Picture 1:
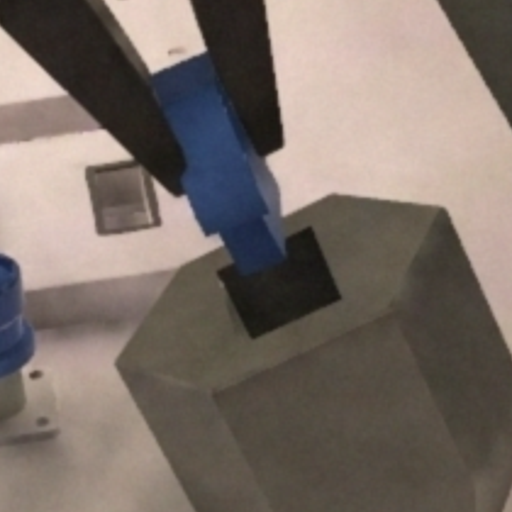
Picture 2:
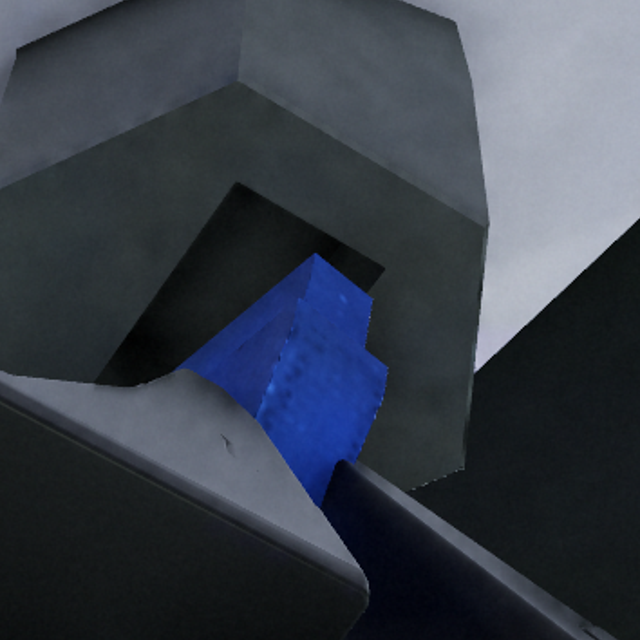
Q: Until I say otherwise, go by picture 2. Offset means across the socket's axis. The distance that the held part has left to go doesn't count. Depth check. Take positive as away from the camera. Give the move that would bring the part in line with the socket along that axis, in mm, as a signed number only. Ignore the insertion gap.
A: +4
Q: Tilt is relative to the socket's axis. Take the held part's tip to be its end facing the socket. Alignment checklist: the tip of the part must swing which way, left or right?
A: left
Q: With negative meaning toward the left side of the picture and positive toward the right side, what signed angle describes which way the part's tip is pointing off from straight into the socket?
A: +5°
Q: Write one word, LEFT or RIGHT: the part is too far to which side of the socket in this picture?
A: RIGHT
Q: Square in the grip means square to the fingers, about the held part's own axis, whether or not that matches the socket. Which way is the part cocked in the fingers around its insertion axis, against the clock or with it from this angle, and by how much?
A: With the clock, 10°
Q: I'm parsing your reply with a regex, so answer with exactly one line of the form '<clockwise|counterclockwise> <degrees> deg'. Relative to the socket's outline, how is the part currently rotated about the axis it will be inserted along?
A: clockwise 10 deg
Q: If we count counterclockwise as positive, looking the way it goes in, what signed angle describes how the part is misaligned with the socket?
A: -10°
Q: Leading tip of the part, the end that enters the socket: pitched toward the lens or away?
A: Toward the lens
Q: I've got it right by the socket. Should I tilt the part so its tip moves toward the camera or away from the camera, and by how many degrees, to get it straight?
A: Tip away from the camera, 8°
